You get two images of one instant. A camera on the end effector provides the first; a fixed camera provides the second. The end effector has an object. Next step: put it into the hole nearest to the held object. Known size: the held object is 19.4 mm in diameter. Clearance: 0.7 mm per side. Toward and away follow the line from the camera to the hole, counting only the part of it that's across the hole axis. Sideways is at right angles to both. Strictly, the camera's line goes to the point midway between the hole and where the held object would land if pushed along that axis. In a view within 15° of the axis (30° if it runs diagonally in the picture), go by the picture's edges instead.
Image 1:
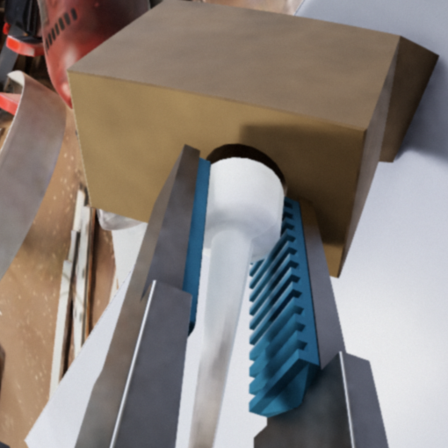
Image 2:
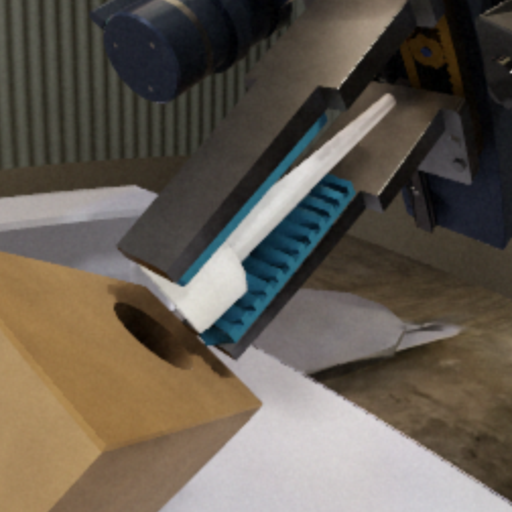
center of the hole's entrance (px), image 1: (244, 182)
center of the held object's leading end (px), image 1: (240, 191)
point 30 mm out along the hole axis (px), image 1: (189, 267)
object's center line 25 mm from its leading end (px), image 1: (227, 278)
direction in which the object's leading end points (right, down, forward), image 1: [0.15, -0.70, 0.70]
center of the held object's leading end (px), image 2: (169, 299)
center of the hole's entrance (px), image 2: (154, 335)
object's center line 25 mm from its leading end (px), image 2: (256, 221)
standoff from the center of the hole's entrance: 7.3 mm
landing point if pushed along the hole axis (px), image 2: (148, 325)
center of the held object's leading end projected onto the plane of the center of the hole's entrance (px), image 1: (251, 173)
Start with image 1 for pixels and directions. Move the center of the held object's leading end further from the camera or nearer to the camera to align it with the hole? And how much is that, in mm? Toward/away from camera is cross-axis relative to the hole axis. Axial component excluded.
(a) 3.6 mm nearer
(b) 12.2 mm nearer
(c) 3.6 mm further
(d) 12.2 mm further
c
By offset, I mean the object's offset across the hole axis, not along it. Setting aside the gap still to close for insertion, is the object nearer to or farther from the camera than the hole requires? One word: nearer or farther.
nearer
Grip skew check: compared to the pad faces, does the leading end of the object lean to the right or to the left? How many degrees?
0.3 degrees right
